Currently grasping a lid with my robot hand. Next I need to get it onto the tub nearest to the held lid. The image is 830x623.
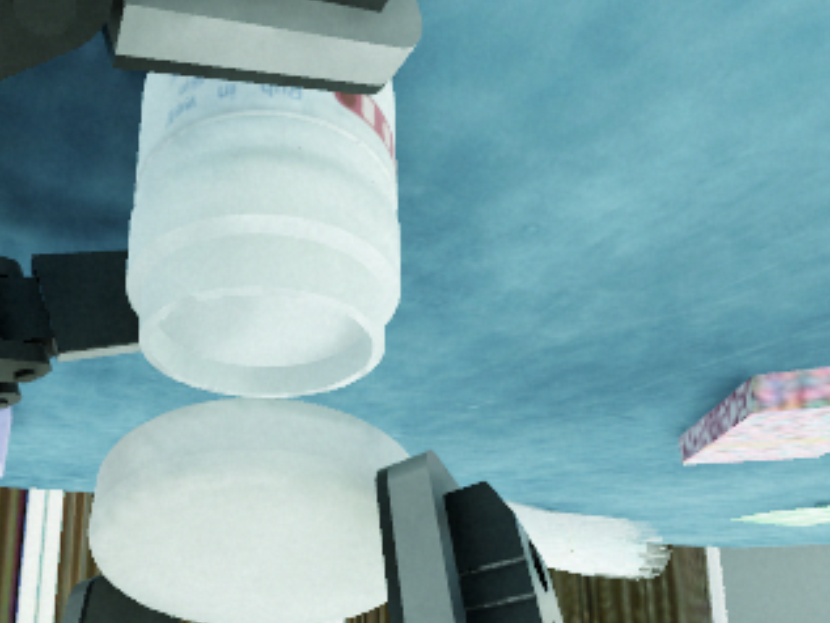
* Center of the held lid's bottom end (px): (259, 510)
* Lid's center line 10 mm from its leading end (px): (258, 561)
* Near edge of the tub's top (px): (263, 287)
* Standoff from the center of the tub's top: 28.9 mm
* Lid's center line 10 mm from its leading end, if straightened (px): (257, 567)
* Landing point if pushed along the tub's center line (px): (264, 354)
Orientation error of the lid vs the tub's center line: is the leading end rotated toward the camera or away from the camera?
Away
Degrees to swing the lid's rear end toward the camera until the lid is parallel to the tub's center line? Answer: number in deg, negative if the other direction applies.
-24.7
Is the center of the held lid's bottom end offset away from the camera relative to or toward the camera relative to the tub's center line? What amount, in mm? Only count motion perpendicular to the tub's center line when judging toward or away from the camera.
0.3 mm toward
